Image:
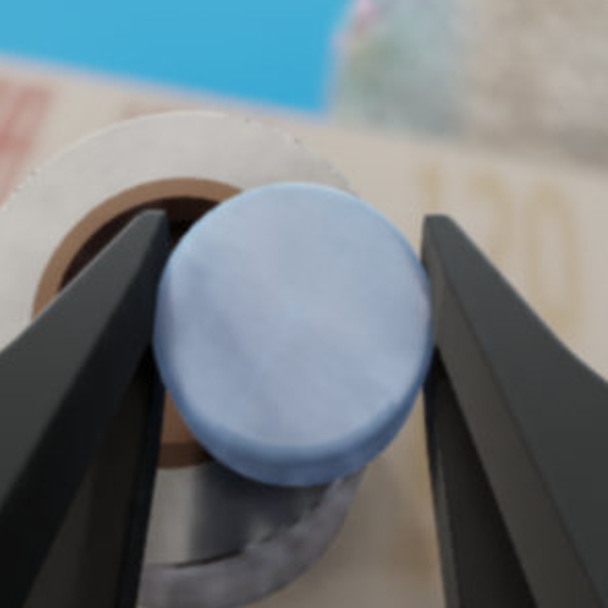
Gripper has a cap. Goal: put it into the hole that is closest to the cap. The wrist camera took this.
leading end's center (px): [295, 347]
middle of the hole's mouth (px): [174, 312]
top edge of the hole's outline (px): [181, 196]
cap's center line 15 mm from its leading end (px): [293, 312]
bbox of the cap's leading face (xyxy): [167, 225, 422, 486]
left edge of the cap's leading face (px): [167, 347]
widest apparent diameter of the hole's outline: 255 px
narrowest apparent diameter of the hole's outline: 236 px
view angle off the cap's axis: 14 degrees
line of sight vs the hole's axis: 17 degrees
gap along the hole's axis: 5.3 mm
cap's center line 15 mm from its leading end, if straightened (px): [290, 314]
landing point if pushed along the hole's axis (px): [296, 357]

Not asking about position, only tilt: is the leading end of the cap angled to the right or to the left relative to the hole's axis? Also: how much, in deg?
left, 1 degree

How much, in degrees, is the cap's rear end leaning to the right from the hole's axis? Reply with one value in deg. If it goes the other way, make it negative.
1

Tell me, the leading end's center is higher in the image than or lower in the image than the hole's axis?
lower

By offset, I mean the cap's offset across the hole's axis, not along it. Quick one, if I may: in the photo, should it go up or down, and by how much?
Up, 5.7 mm

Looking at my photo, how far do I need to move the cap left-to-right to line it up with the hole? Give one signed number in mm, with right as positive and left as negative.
-15.7 mm
